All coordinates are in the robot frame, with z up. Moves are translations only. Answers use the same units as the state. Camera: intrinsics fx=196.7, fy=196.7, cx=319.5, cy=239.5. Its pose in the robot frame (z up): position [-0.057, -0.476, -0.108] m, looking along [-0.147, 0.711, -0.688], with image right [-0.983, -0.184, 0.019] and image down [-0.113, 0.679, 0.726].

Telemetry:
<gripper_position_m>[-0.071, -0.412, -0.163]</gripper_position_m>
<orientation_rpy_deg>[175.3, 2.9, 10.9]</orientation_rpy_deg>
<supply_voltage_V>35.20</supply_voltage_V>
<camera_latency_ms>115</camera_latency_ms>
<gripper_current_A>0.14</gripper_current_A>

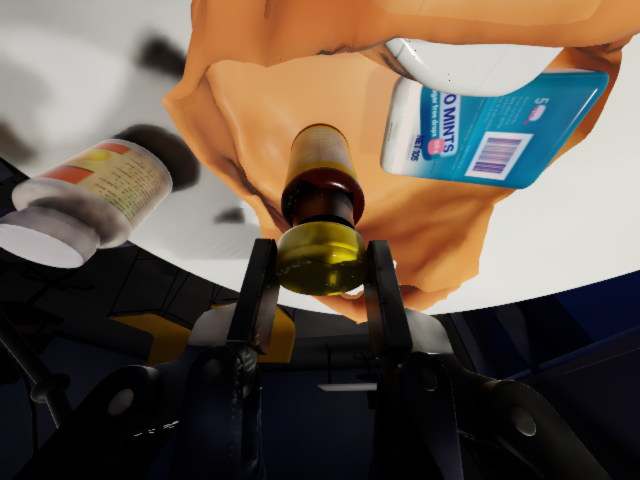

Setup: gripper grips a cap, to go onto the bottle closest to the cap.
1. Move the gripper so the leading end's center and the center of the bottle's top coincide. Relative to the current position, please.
[-0.002, 0.002, -0.009]
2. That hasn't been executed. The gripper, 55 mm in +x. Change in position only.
[0.055, 0.000, 0.000]
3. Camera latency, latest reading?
115 ms
